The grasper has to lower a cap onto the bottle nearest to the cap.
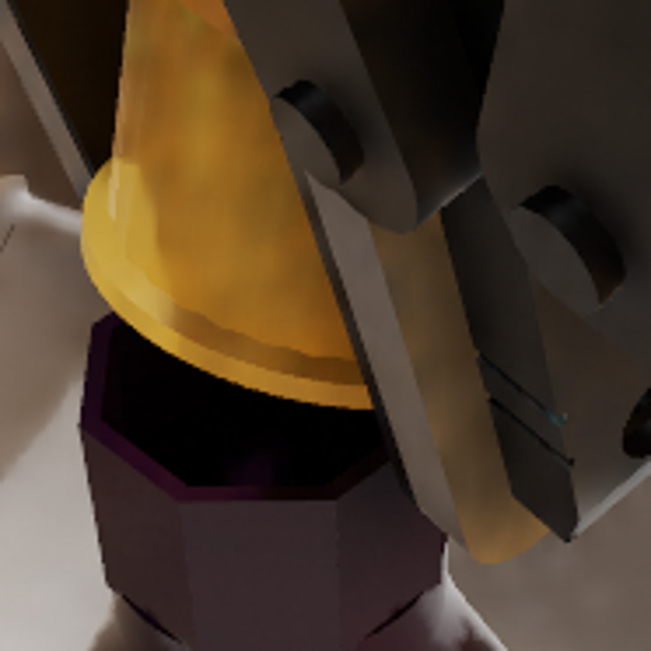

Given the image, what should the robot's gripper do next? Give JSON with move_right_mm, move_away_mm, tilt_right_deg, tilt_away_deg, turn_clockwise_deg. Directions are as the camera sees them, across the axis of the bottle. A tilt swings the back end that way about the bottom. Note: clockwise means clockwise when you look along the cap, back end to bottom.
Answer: {"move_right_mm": -4.9, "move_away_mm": -3.4, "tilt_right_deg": -12, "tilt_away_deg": -8, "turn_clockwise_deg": 0}
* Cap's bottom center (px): (328,261)
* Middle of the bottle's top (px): (262,371)
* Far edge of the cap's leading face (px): (312,138)
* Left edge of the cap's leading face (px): (80,231)
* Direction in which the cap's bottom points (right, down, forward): [-0.16, 0.74, 0.66]
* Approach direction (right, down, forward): [0.03, 0.64, 0.77]
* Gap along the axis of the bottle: 6 mm
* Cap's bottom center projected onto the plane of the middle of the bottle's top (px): (331,333)
